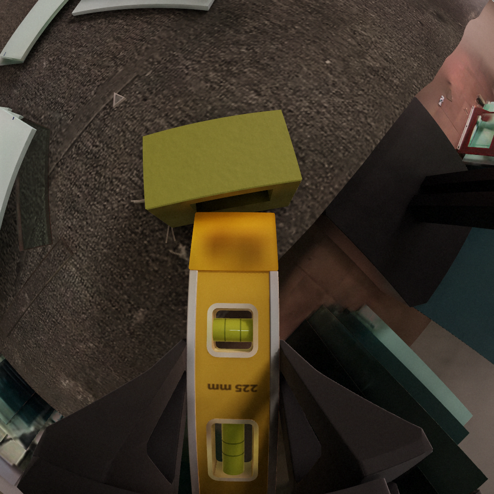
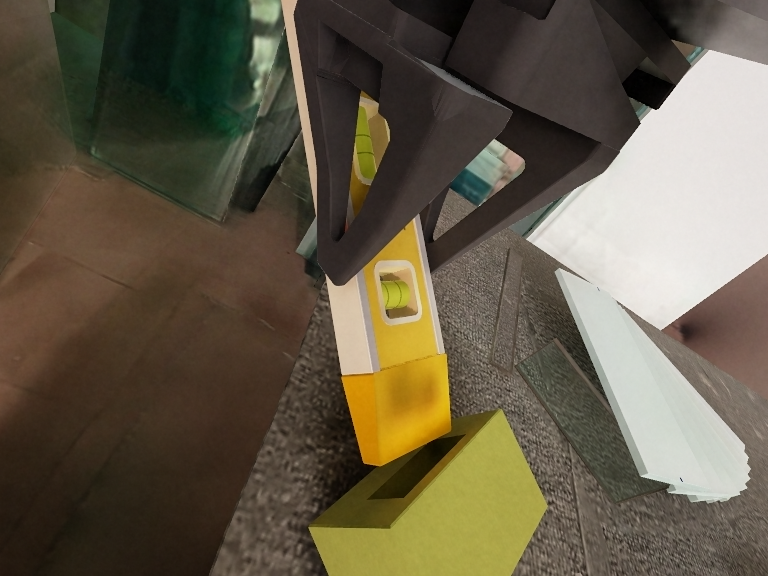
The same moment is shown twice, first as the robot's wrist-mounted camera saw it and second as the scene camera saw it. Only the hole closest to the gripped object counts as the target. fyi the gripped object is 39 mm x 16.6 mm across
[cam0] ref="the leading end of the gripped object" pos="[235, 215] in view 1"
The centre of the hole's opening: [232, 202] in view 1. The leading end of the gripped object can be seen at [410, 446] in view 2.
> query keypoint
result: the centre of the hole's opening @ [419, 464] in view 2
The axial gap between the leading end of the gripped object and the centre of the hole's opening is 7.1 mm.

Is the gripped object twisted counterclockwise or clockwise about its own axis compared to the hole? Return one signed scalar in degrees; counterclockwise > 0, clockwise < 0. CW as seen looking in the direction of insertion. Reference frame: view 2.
-3

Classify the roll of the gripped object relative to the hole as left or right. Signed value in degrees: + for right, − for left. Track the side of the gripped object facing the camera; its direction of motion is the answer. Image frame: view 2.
-3

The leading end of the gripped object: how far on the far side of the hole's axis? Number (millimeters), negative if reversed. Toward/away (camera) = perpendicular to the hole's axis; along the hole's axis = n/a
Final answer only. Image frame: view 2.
0

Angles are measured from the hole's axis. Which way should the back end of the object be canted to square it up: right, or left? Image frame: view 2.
It should be canted left.

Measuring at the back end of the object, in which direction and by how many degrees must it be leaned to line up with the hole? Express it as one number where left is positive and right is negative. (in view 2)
+15°
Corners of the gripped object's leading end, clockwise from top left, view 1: [195, 211], [274, 212], [272, 219], [198, 218]
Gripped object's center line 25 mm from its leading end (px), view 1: [234, 264]
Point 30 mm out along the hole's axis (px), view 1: [243, 260]
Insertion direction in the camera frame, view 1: [-0.18, -0.97, 0.13]
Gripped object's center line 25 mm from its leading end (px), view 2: [398, 377]
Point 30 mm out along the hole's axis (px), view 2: [384, 387]
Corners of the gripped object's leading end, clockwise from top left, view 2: [363, 464], [435, 430], [451, 431], [379, 467]
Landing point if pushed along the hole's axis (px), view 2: [419, 465]
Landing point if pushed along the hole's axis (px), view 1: [232, 202]

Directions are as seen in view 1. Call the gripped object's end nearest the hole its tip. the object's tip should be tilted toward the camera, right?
yes
